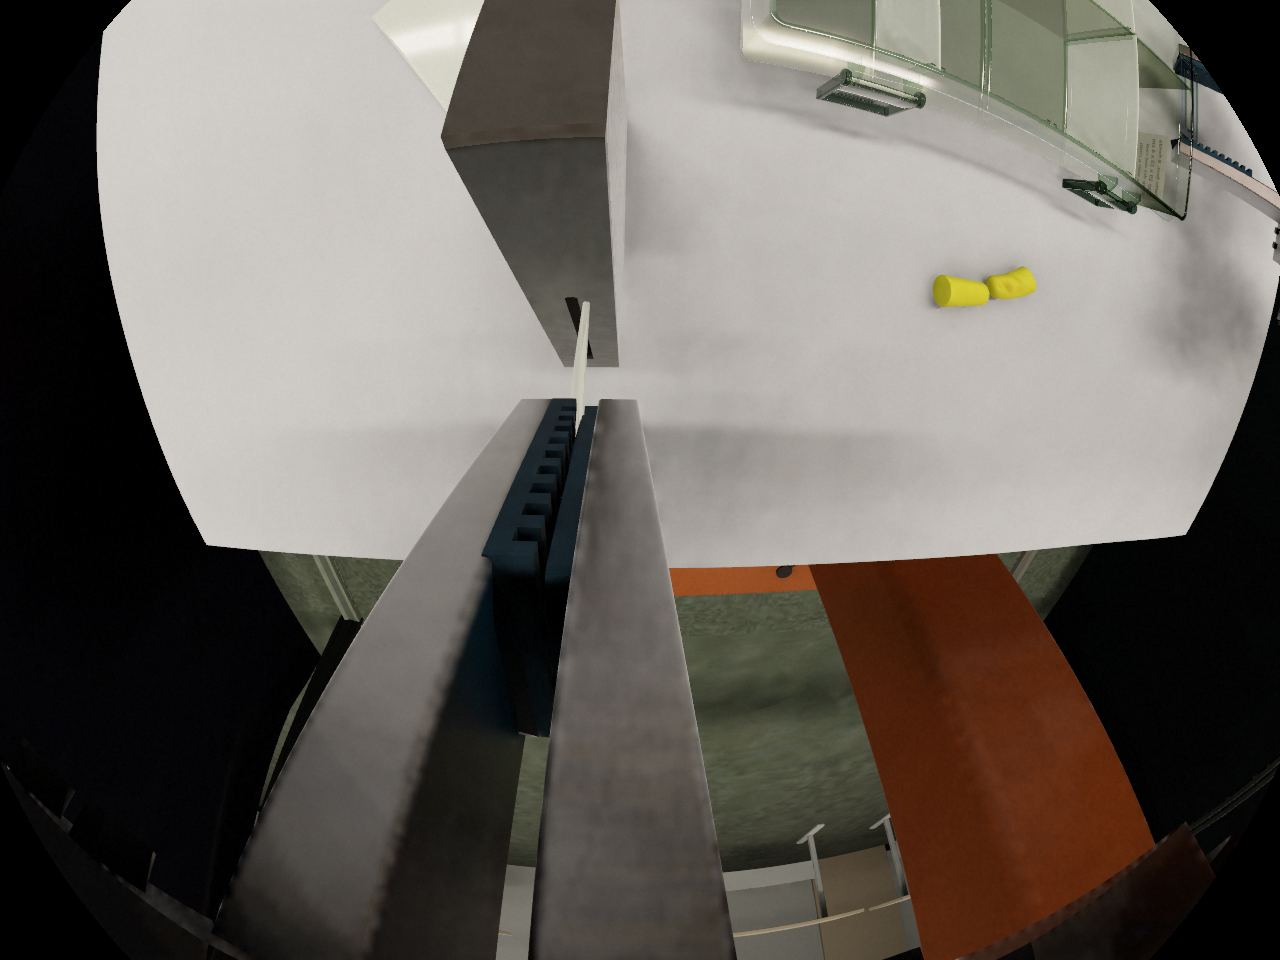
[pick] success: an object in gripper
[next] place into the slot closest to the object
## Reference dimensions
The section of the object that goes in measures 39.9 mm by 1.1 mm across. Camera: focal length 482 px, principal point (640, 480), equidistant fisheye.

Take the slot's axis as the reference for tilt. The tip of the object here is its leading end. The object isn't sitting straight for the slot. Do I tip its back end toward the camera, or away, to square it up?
Away
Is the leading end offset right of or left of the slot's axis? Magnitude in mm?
left, 0.6 mm
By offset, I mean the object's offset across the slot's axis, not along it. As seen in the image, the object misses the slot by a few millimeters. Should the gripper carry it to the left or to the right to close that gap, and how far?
To the right, 0.6 mm
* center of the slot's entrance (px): (581, 334)
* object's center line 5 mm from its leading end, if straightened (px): (577, 378)
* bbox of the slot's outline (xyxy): [564, 297, 593, 359]
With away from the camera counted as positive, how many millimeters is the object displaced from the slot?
-4.4 mm
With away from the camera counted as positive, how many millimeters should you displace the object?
4.4 mm
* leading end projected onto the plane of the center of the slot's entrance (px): (579, 327)
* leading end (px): (578, 352)
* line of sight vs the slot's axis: 73°
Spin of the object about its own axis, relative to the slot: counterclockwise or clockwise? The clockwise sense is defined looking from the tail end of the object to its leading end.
clockwise
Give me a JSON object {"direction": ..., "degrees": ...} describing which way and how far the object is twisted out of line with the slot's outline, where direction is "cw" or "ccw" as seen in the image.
{"direction": "cw", "degrees": 9}
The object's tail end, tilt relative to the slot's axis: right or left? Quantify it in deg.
left, 1°
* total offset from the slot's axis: 4.5 mm
